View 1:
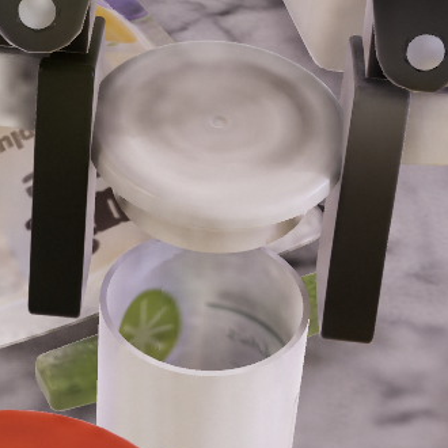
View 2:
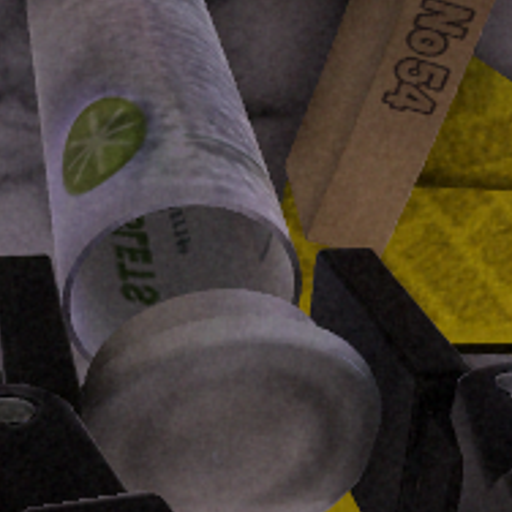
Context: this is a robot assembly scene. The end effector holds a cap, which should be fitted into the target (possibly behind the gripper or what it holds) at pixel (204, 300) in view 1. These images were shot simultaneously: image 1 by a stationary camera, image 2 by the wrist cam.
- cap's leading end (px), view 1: x=211, y=181
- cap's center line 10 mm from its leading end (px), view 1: x=217, y=126
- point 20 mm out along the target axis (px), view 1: x=212, y=192
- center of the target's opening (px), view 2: x=182, y=298
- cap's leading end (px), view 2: x=206, y=382
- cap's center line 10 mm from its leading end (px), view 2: x=222, y=449
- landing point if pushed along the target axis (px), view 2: x=183, y=276
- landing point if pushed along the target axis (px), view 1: x=203, y=284

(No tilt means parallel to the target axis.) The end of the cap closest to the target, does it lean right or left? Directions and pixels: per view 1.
It leans left.

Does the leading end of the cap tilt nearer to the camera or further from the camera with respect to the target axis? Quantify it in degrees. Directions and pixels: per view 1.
further, 3.6°

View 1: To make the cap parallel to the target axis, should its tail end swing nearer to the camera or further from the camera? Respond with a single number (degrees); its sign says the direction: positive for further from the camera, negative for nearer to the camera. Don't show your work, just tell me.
3.6

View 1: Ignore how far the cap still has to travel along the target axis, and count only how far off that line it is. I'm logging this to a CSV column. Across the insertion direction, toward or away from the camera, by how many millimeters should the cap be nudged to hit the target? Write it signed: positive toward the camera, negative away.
3.4

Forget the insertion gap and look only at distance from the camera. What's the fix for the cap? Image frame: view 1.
Move it toward the camera.
